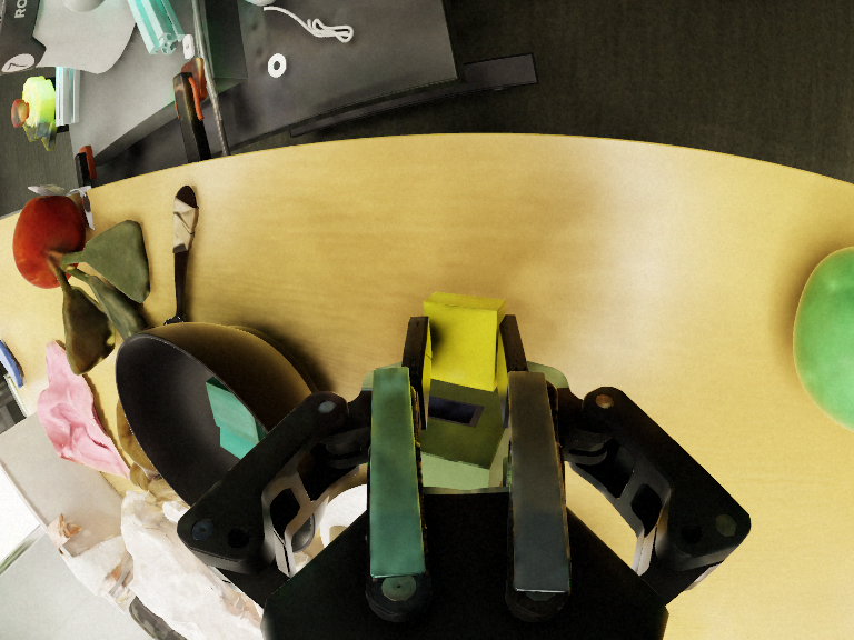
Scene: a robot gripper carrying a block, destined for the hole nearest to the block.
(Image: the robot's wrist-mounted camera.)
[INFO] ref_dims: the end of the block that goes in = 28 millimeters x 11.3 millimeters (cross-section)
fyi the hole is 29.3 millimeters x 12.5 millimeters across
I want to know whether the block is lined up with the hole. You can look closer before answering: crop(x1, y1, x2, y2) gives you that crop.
crop(340, 250, 570, 480)
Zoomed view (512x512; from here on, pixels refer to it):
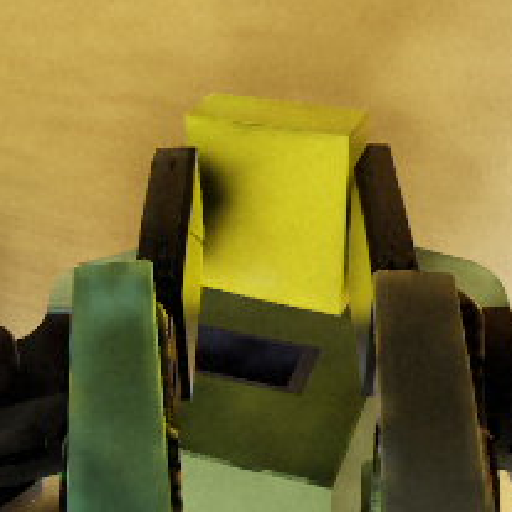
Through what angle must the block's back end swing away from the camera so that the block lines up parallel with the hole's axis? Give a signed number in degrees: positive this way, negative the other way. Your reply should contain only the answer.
-1
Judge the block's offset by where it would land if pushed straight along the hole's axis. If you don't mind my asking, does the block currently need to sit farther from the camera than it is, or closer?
farther
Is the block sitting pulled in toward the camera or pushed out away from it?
Pulled in toward the camera, 6.0 mm.
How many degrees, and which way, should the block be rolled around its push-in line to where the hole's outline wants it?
5° counterclockwise.
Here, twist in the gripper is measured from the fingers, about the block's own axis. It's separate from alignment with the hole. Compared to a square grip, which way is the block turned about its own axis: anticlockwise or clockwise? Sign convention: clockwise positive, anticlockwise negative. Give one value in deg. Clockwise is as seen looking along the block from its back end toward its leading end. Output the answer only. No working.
24
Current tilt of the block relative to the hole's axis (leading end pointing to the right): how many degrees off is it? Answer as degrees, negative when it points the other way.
1
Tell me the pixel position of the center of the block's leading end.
(276, 286)
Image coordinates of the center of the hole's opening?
(222, 353)
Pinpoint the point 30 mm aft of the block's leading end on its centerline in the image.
(275, 127)
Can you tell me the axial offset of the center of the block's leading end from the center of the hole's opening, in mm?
19.3 mm
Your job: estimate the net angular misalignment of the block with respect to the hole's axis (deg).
2°
